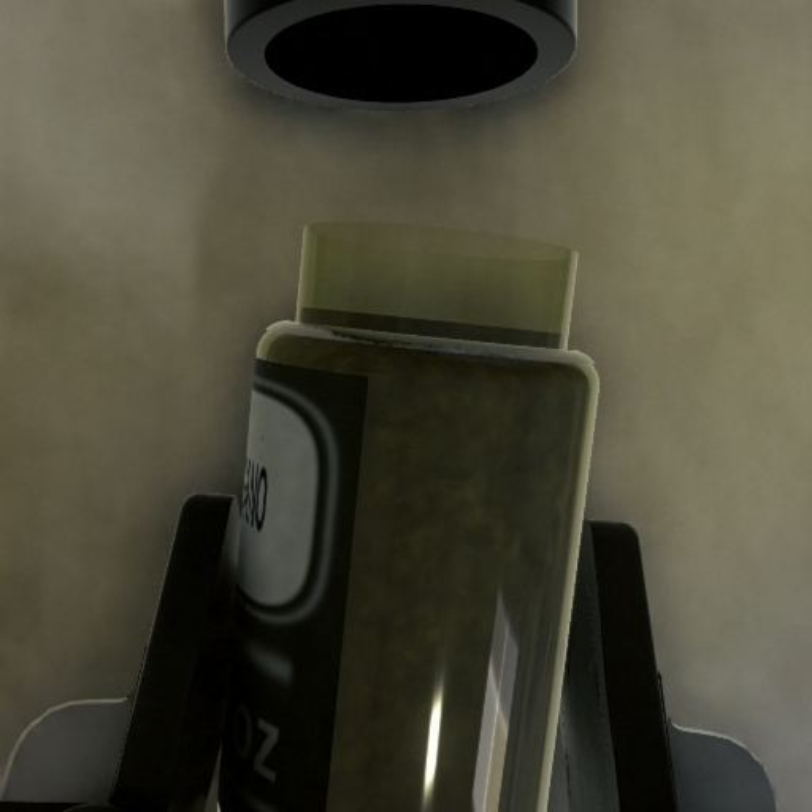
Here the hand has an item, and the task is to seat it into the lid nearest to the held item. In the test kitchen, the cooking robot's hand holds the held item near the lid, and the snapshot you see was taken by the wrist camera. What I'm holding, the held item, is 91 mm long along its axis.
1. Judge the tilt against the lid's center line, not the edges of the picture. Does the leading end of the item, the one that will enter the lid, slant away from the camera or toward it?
toward
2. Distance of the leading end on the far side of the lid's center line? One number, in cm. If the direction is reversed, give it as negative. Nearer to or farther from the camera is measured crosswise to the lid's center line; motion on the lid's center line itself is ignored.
-0.30
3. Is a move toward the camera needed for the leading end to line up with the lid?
No
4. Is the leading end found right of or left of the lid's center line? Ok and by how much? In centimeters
0.48 cm right
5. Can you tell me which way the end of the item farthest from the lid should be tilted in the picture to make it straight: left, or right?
Right
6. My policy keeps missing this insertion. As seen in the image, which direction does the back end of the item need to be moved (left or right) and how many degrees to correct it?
Right, 7 degrees
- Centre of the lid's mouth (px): [401, 61]
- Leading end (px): [440, 242]
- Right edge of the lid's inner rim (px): [538, 58]
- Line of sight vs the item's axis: 85°
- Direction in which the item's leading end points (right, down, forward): [0.10, -0.99, -0.10]
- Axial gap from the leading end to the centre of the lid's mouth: 2.38 cm
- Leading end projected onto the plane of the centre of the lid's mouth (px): [438, 51]
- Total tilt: 7°
